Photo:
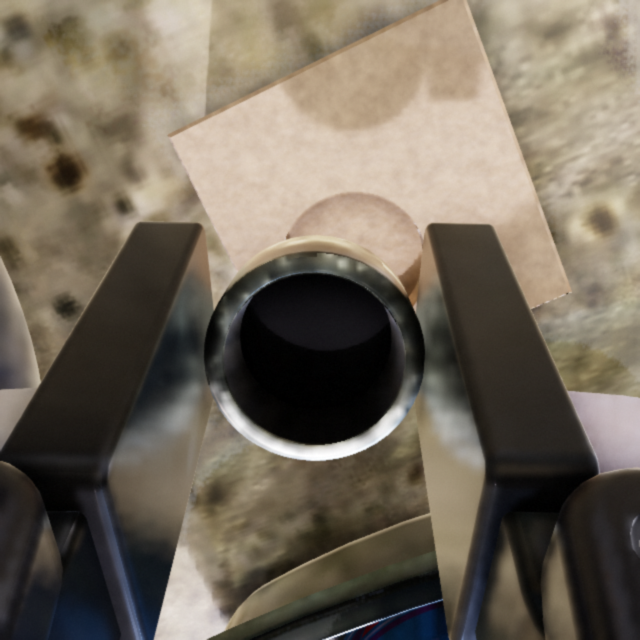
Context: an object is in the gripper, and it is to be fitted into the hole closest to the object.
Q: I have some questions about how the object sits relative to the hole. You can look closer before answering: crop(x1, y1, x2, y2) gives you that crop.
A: crop(110, 110, 480, 480)
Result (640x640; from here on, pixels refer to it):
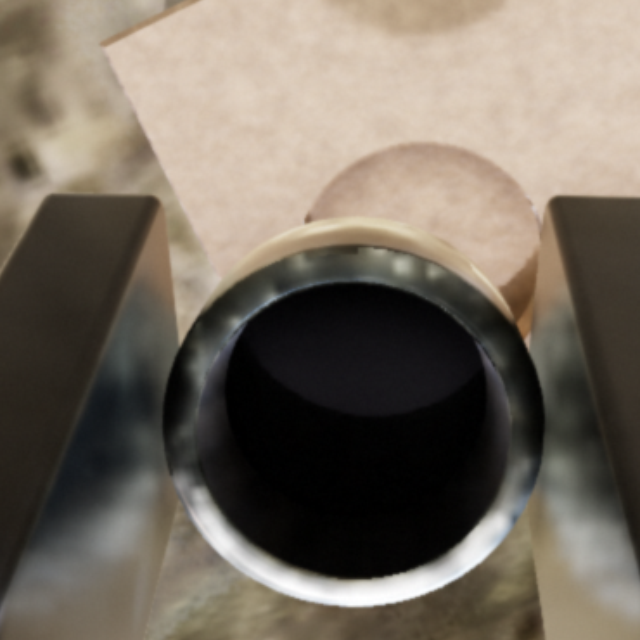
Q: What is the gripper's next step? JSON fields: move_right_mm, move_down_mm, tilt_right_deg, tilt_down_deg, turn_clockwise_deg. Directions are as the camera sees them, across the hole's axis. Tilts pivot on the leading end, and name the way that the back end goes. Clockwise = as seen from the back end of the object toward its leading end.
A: {"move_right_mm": 5.4, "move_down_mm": -1.2, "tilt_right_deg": 0, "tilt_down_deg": 0, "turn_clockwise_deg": 0}
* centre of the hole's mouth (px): (421, 270)
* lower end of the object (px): (356, 383)
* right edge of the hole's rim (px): (549, 271)
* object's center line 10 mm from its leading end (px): (353, 432)
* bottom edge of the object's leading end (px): (356, 537)
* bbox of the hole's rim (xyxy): [294, 141, 549, 391]
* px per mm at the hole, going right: 10.3
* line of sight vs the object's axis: 18°
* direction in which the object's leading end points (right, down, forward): [0.01, -0.29, 0.96]
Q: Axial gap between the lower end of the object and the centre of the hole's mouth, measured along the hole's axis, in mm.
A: Can't tell exactly from nearly end-on: about 23 to 35 mm. A look from the side would help.
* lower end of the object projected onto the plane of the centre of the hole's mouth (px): (365, 282)
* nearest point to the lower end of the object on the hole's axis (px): (433, 367)
